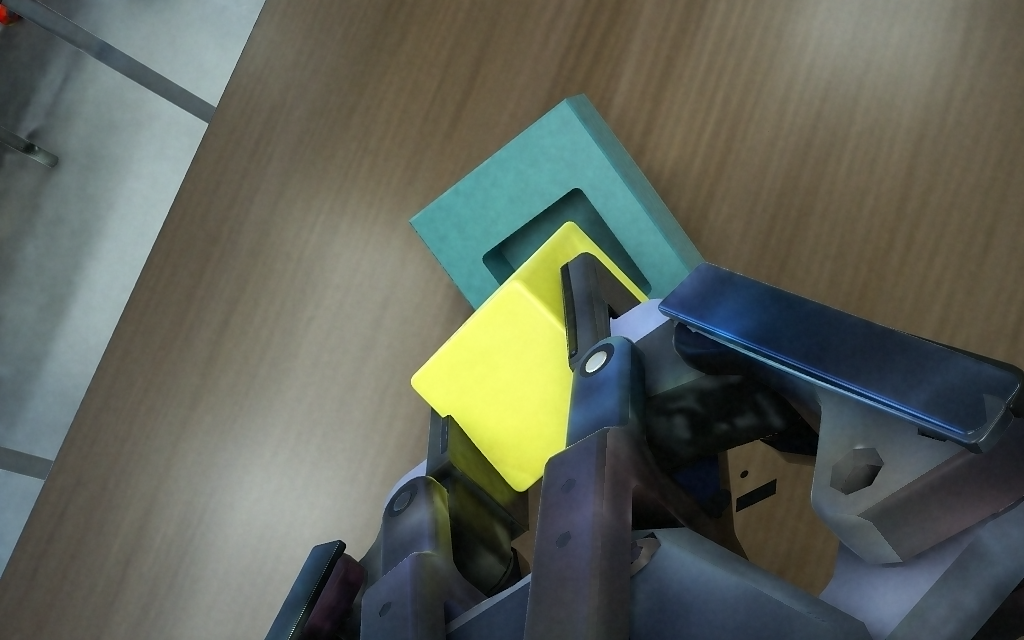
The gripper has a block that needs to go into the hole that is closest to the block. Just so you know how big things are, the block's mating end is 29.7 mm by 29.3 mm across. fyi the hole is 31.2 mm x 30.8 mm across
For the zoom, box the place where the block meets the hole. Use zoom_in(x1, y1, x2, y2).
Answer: zoom_in(410, 70, 810, 470)
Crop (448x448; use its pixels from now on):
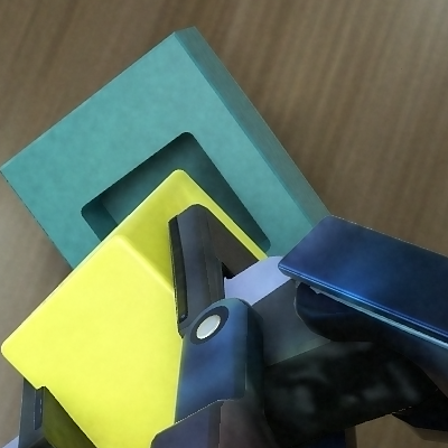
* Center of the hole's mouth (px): [174, 228]
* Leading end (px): [180, 264]
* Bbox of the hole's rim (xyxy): [77, 128, 274, 322]
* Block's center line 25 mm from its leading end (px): [158, 298]
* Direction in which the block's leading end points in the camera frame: [0.22, -0.27, 0.94]
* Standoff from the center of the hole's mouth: 11 mm
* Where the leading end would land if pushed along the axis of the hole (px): [189, 252]
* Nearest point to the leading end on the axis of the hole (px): [165, 239]

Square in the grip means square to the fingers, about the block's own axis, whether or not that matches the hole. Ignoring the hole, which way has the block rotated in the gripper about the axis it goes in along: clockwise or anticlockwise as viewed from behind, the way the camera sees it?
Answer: anticlockwise

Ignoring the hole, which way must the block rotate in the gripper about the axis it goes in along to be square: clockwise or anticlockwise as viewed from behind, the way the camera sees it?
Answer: clockwise

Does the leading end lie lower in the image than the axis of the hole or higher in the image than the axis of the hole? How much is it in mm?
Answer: 5 mm lower

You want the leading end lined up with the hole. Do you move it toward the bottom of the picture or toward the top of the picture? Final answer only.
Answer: Up

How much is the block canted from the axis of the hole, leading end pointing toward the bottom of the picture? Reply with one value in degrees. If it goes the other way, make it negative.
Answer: -1

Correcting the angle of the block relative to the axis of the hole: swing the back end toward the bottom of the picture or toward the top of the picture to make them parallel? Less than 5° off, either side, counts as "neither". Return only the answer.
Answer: neither

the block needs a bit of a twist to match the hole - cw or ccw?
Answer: cw

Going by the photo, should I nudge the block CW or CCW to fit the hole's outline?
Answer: Nudge it 8° CW.
